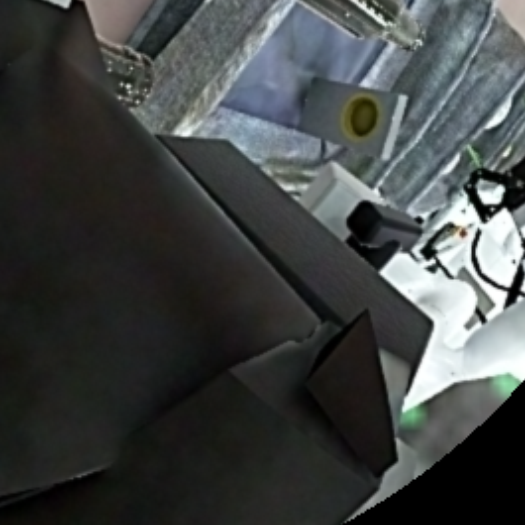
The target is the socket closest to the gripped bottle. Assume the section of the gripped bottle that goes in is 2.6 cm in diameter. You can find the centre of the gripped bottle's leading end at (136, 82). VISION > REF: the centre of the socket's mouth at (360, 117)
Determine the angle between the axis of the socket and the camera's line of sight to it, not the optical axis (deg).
29
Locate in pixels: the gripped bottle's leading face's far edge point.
(120, 78)
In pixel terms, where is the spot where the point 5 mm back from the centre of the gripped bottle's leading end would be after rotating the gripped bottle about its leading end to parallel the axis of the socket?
(127, 80)
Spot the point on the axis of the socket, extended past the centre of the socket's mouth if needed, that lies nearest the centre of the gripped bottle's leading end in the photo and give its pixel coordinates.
(140, 67)
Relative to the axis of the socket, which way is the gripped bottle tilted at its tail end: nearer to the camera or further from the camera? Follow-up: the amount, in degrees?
Can't tell exactly from this view: probably between 27° nearer and 2° further. I'd look again from closer, or from another side.
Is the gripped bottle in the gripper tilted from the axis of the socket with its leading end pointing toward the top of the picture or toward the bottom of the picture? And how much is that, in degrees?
Hard to tell from this view: probably between 4° up and 25° down. A closer look or another angle would help.
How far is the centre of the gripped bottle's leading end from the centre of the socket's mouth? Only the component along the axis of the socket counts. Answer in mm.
Hard to tell from this far: probably 176 to 212 mm. A closer look would help.
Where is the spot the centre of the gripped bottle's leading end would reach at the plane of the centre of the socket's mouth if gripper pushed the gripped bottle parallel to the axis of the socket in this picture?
(358, 127)
